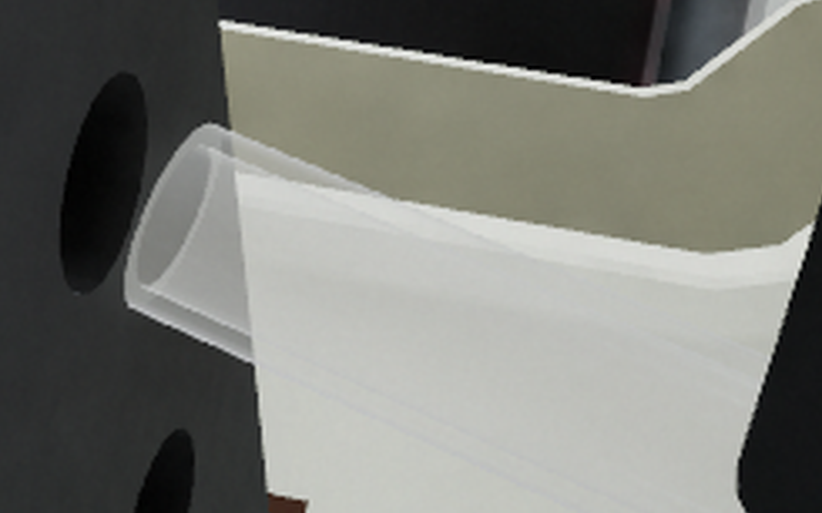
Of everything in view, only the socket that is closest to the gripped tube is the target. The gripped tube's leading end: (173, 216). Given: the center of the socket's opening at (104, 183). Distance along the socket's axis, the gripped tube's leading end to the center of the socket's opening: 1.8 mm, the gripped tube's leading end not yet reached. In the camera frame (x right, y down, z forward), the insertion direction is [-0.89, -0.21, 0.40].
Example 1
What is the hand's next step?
Swing the gripped tube's tail end 11 deg up in the image, pivoting on its leading end. Move the gripped tube 1.1 mm up in the image and 9.4 mm towards the camera. Then guide it straight in.
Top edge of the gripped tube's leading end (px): (213, 122)
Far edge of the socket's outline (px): (140, 191)
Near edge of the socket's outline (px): (66, 175)
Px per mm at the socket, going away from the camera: 5.4
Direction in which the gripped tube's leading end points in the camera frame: [-0.84, -0.40, 0.37]
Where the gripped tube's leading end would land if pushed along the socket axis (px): (147, 210)
